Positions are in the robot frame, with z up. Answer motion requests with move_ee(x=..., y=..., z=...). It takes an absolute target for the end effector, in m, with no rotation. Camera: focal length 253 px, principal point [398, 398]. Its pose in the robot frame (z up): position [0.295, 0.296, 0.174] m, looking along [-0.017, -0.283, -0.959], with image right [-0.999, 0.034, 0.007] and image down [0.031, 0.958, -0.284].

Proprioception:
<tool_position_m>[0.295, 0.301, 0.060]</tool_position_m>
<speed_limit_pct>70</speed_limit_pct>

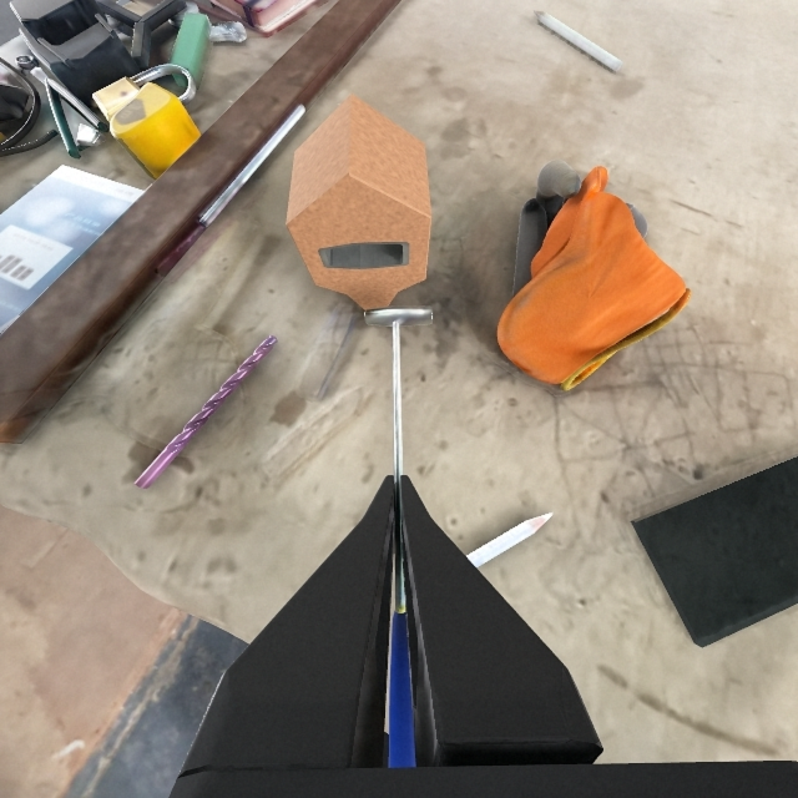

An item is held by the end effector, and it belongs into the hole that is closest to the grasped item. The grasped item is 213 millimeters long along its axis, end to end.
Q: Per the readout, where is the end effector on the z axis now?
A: 0.060 m
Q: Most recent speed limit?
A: 70%
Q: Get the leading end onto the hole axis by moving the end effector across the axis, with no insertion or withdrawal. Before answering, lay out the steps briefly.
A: Now at [0.295, 0.301, 0.060]
Move by [0.018, 0.000, 0.014]
x: 0.295 + 0.018 = 0.313
y: 0.301 + 0.000 = 0.301
z: 0.060 + 0.014 = 0.074
=> move_ee(x=0.313, y=0.301, z=0.074)
